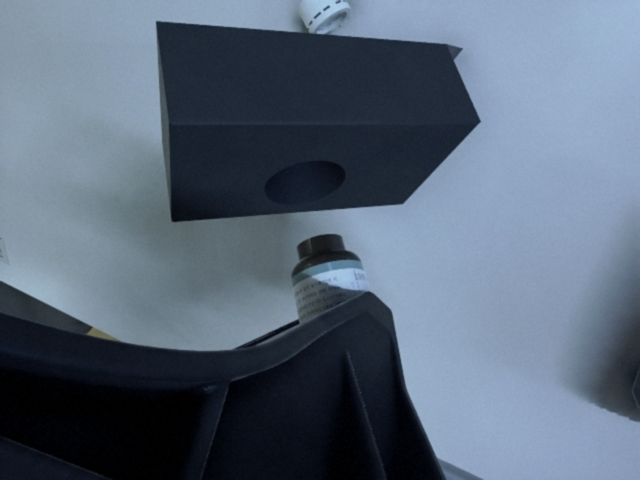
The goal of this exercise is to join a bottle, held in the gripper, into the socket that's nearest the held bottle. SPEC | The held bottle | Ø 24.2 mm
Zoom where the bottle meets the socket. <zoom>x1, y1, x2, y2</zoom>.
<zoom>170, 60, 410, 300</zoom>
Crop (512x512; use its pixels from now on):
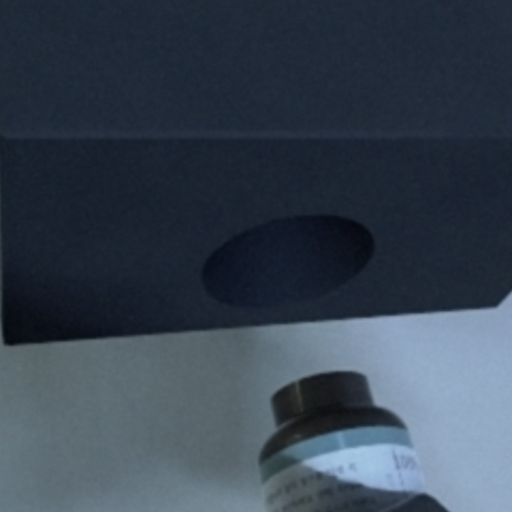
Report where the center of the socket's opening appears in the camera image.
(288, 265)
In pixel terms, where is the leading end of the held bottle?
(319, 393)
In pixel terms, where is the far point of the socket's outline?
(297, 303)
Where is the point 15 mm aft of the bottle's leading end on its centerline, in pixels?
(341, 482)
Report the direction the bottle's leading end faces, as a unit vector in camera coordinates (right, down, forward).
[-0.22, -0.91, 0.36]
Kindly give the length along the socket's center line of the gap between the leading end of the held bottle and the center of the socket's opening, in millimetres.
22.3 mm
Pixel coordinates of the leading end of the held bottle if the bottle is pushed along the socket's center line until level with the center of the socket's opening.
(288, 270)
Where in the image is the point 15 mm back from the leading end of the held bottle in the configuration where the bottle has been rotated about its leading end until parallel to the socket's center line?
(342, 483)
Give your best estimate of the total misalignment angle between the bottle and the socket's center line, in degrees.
1 degree
